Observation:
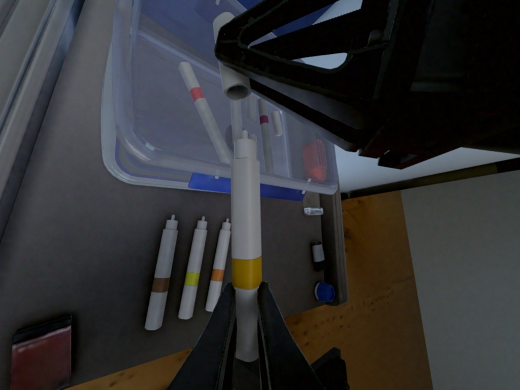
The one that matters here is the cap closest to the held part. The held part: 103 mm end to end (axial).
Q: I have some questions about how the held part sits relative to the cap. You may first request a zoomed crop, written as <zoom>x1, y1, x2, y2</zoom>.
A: <zoom>170, 30, 340, 200</zoom>
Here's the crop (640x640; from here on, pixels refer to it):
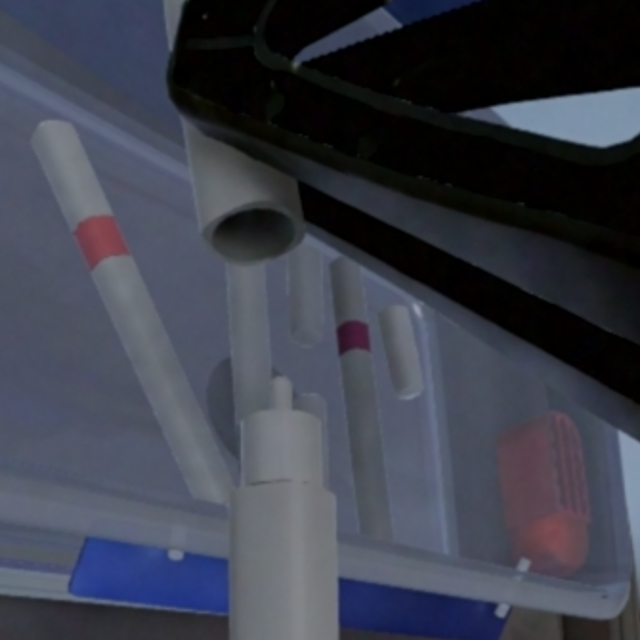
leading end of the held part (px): (280, 376)
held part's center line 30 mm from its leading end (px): (284, 606)
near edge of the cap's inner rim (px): (249, 208)
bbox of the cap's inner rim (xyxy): [211, 208, 295, 260]
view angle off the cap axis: 58 degrees
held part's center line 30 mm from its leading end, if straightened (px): (318, 603)
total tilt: 8 degrees
